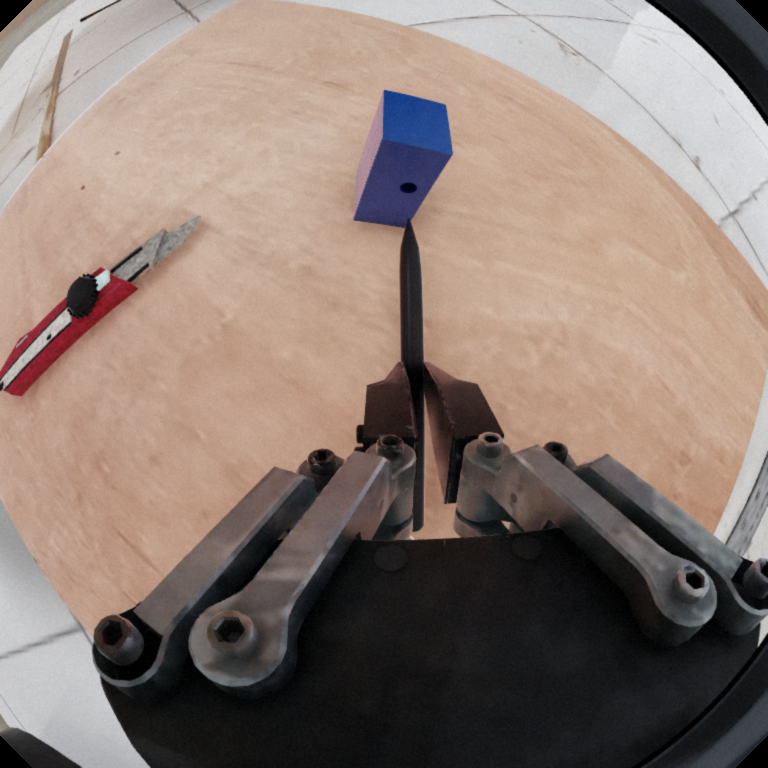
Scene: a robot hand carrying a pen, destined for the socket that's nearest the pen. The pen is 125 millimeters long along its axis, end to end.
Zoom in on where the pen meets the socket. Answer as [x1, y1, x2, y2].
[370, 170, 490, 290]
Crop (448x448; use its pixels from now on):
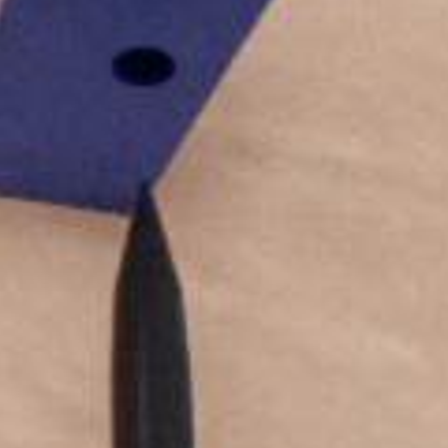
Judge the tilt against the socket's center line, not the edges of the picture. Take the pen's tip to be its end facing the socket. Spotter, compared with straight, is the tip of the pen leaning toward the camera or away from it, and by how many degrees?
Toward the camera, 7°
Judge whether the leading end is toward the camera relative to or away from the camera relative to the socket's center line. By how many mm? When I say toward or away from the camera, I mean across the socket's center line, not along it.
away, 1.8 mm
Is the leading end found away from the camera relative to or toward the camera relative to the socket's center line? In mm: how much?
away, 1.8 mm
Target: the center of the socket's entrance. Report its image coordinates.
[143, 67]
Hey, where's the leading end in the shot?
[144, 180]
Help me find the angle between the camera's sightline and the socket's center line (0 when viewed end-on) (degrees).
50°
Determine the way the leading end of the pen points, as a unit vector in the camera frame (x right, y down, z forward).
[-0.01, -1.00, 0.03]
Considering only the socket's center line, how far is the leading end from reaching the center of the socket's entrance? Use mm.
15.2 mm
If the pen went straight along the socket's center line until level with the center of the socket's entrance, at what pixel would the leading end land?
[141, 77]
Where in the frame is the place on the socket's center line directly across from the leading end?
[145, 171]
